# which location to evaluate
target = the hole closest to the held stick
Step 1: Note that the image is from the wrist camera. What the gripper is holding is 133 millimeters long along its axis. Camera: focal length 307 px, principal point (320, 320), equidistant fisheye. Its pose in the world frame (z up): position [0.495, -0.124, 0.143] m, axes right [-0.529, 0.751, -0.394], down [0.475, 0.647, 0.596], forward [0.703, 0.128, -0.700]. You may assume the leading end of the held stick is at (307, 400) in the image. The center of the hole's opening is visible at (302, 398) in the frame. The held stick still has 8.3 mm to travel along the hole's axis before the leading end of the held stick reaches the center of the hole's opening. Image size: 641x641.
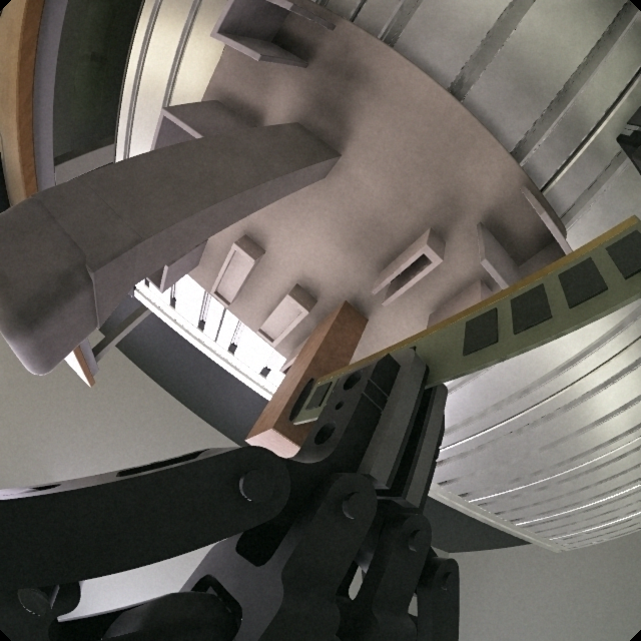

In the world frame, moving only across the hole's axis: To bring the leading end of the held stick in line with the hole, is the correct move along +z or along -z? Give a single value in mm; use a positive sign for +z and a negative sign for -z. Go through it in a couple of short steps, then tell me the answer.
Move down in the image ≈ -2.0 mm, along [0.00, 0.89, 0.45]
Move farther from the camera ≈ 3.8 mm, along [0.00, 0.45, -0.89]
z: -2.0 × 0.45 + 3.8 × -0.89 = -4.3 mm
Answer: -4.3

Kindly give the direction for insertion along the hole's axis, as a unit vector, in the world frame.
[1.00, 0.00, 0.00]

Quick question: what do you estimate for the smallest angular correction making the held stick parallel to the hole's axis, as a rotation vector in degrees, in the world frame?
[0, -3, 5]

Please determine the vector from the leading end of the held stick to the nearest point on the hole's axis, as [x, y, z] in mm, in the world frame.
[0.0, -0.1, -4.3]

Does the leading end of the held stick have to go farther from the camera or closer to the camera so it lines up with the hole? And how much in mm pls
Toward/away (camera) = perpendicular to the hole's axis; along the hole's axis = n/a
3.8 mm farther
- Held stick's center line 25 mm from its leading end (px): (343, 388)
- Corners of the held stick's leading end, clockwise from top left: (318, 378), (320, 380), (295, 424), (293, 422)
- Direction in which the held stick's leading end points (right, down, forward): [-0.57, 0.39, 0.72]
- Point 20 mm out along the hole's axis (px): (325, 385)
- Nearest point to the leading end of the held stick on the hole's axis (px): (311, 393)
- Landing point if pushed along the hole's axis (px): (298, 405)
